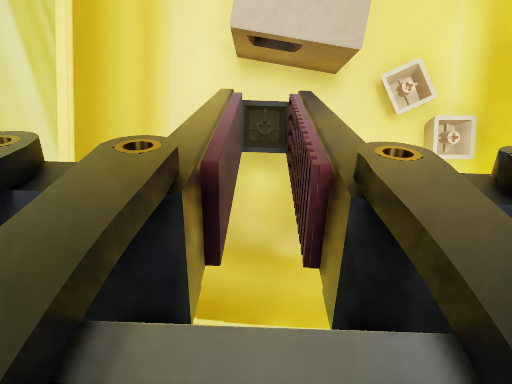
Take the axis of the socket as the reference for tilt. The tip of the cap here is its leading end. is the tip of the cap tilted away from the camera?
yes

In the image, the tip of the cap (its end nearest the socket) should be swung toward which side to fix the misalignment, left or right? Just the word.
right
